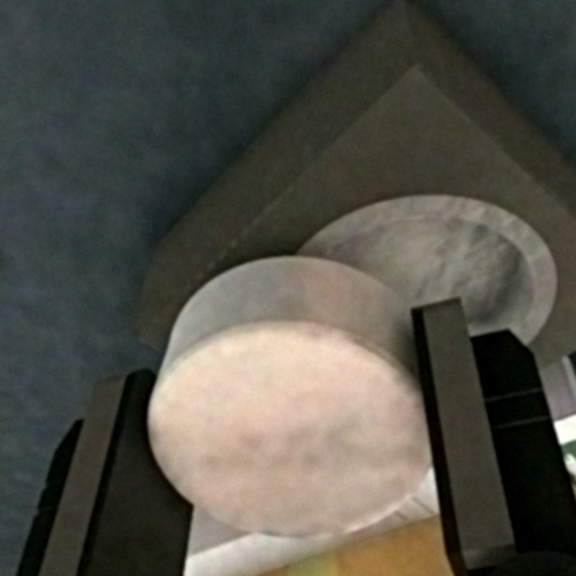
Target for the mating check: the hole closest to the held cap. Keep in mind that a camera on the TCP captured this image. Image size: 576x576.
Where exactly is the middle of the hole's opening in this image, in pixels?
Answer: (413, 309)
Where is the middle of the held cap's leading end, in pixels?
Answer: (299, 371)
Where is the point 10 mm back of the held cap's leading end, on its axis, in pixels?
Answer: (294, 413)
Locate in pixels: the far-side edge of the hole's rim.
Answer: (413, 382)
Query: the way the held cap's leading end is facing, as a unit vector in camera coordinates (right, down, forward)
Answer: [0.05, -0.60, 0.80]
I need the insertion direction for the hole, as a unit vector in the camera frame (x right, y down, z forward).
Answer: [-0.02, -0.76, 0.65]
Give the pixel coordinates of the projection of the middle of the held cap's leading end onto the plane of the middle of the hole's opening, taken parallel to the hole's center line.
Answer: (298, 294)
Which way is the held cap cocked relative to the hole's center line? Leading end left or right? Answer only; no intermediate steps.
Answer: right
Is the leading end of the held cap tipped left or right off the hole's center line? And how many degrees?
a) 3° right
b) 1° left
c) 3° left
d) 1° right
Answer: a
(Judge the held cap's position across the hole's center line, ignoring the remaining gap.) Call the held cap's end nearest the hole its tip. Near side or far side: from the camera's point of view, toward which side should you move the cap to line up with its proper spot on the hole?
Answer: Far side
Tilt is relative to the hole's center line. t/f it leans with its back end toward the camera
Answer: true
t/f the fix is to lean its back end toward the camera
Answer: false
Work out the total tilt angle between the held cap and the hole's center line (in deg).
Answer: 14°
